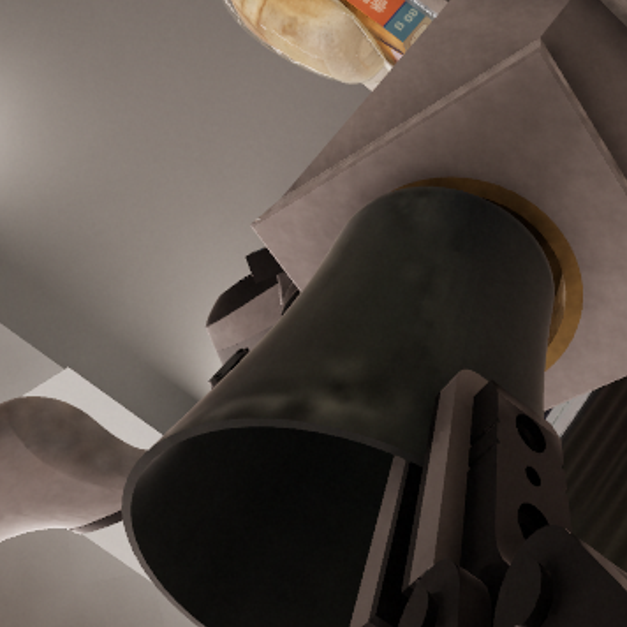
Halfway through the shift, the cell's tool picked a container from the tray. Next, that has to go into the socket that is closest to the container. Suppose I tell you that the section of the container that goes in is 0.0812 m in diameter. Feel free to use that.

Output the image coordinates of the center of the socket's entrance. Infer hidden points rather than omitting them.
(456, 293)
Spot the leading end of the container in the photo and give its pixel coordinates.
(441, 281)
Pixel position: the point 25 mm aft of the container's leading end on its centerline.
(425, 332)
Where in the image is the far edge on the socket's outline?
(432, 378)
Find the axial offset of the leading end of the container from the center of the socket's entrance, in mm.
8.1 mm
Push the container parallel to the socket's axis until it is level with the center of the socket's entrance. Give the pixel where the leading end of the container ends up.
(445, 270)
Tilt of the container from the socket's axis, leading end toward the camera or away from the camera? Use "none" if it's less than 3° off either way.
toward
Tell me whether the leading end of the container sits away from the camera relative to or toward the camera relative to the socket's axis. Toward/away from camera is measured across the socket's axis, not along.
toward
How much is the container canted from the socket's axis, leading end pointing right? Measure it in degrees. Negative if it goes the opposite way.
1
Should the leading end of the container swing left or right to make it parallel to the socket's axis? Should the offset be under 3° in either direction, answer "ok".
ok
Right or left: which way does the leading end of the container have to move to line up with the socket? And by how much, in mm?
right, 6.7 mm
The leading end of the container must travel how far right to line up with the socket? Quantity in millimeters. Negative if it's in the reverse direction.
6.7
